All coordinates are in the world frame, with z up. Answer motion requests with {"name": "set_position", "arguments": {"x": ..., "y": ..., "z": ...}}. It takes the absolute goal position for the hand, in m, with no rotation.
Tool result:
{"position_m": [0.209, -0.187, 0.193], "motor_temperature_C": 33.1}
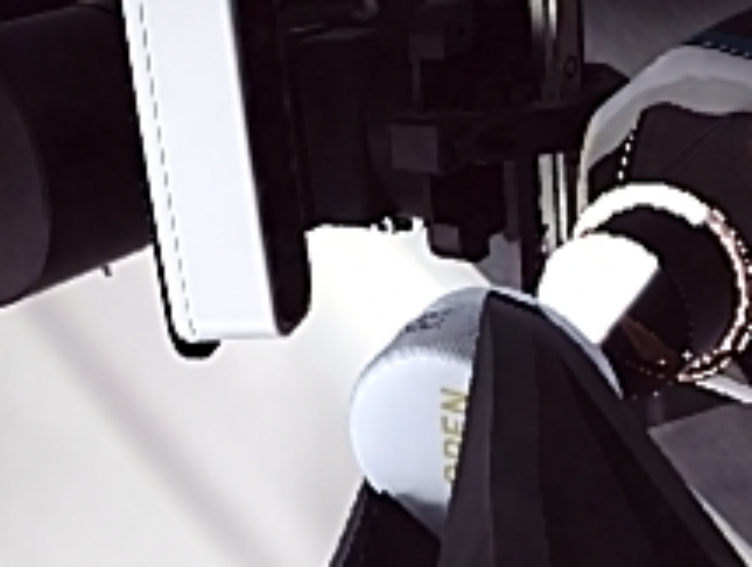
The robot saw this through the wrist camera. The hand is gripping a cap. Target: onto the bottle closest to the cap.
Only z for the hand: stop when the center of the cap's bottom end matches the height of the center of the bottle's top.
{"name": "set_position", "arguments": {"x": 0.209, "y": -0.187, "z": 0.168}}
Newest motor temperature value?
33.1 C
